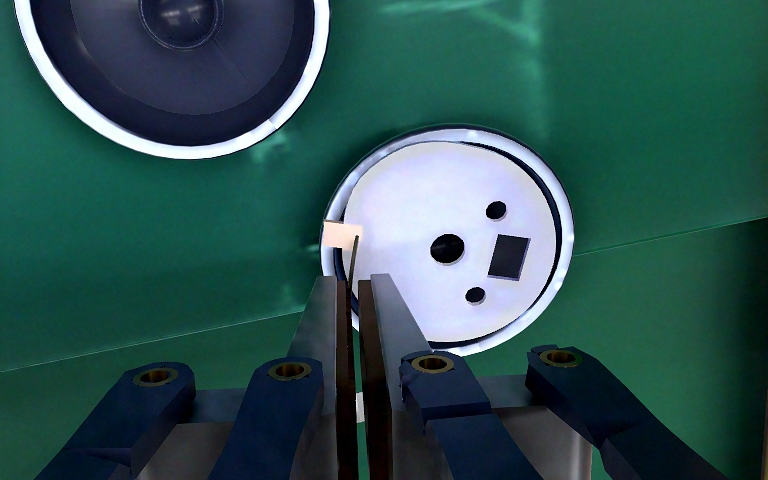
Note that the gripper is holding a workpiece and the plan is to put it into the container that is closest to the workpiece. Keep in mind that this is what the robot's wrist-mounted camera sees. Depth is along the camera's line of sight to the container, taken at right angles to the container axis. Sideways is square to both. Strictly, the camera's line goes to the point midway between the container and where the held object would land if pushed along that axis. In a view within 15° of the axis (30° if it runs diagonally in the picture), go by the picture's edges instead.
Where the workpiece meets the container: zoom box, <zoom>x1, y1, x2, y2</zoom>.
<zoom>200, 20, 660, 480</zoom>
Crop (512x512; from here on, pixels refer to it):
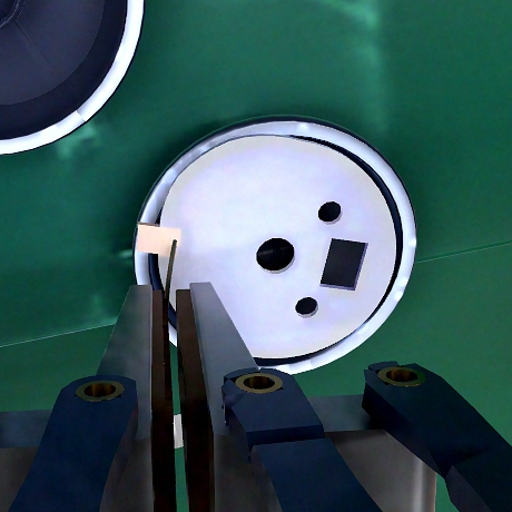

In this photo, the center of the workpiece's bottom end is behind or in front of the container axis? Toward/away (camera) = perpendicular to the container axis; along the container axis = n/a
in front

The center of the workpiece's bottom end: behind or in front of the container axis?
in front

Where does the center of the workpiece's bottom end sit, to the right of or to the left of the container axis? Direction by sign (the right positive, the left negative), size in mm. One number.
-2.0

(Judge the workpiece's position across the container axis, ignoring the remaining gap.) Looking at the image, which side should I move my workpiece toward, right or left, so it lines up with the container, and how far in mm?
Right, 2.0 mm

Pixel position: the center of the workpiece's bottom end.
(265, 253)

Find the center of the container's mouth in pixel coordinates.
(276, 258)

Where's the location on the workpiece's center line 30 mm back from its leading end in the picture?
(288, 319)

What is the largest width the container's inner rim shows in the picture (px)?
255 px

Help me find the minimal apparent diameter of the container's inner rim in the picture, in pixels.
225 px

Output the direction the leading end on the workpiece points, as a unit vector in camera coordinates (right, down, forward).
[-0.07, -0.41, 0.91]

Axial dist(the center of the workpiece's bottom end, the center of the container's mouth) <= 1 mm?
no

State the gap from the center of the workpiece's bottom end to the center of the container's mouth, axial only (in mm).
3.6 mm

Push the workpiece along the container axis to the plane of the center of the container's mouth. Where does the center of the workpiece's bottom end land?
(263, 246)

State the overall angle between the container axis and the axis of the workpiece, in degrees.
1°
